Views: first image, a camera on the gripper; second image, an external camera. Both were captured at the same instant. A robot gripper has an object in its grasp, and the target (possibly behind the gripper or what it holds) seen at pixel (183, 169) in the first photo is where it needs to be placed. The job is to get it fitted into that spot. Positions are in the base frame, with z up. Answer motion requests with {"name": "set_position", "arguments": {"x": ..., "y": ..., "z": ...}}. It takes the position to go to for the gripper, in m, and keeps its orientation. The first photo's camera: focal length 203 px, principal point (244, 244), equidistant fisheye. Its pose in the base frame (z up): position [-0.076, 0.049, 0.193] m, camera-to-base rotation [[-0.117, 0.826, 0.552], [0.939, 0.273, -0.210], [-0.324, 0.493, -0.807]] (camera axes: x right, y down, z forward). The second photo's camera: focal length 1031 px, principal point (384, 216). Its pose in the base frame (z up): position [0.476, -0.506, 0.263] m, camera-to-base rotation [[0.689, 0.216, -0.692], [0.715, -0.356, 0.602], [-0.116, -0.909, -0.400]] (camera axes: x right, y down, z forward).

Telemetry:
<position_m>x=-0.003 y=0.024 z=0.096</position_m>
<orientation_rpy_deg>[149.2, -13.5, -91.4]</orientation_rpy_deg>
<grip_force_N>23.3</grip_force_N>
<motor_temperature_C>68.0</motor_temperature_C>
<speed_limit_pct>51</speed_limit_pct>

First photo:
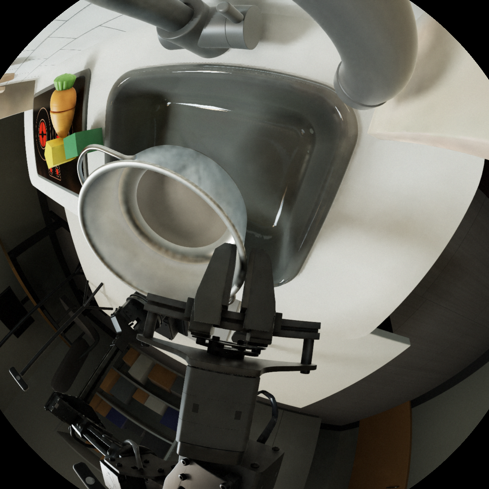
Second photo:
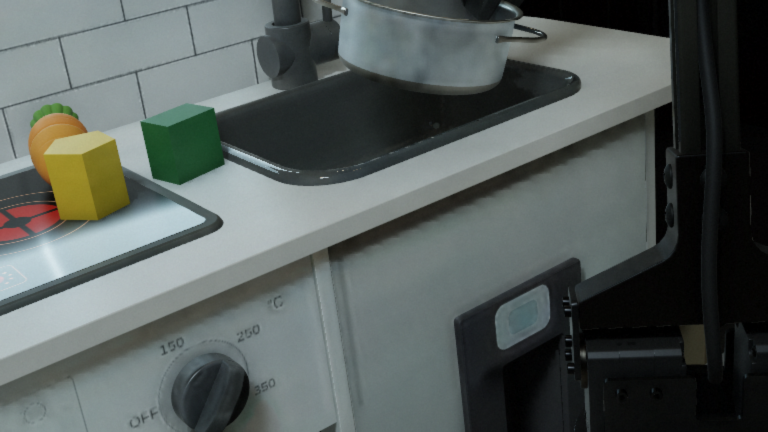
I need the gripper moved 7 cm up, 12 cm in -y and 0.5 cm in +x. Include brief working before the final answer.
Now at x=-0.003 y=0.024 z=0.096
Move by x=0.005 y=-0.120 z=0.070
x: -0.003 + 0.005 = 0.002
y: 0.024 - 0.120 = -0.096
z: 0.096 + 0.070 = 0.166
Answer: {"name": "set_position", "arguments": {"x": 0.002, "y": -0.096, "z": 0.166}}
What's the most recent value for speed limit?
51%
